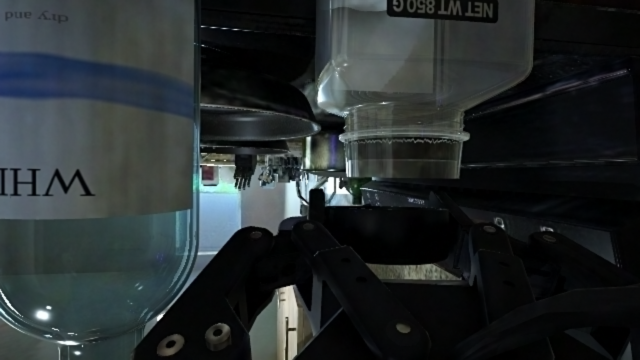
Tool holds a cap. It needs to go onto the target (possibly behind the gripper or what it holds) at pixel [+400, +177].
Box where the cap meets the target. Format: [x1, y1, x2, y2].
[230, 60, 530, 360]
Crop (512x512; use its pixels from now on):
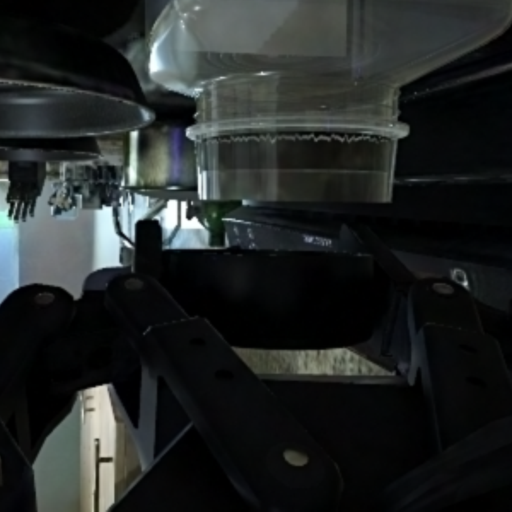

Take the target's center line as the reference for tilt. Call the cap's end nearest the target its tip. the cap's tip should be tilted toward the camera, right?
yes

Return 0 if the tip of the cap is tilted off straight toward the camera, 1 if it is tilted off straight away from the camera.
1

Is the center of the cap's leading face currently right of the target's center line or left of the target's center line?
Left
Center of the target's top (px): (290, 200)
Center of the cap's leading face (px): (262, 251)
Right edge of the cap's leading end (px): (371, 254)
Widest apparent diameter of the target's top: 193 px
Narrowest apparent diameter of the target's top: 2 px
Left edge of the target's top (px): (198, 198)
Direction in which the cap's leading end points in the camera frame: [0.02, -1.00, 0.05]

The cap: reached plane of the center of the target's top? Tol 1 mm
No
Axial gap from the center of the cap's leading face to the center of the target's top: 13.8 mm
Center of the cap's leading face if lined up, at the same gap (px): (289, 252)
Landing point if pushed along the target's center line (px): (263, 199)
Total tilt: 4 degrees
